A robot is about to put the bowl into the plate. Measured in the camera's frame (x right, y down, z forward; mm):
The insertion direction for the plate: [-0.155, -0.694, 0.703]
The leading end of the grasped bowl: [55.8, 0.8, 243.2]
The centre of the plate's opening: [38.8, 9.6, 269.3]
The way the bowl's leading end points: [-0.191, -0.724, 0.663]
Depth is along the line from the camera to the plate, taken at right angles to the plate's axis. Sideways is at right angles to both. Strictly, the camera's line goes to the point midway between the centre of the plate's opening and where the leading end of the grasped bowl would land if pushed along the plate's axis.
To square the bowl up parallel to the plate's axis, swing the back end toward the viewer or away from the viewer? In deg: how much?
toward, 3°
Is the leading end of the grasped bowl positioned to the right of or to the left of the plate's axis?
right
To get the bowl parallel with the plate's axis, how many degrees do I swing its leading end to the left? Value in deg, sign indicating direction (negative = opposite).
-1
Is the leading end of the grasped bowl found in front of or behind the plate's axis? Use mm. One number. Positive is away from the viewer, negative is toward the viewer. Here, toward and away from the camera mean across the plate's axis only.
-17.3
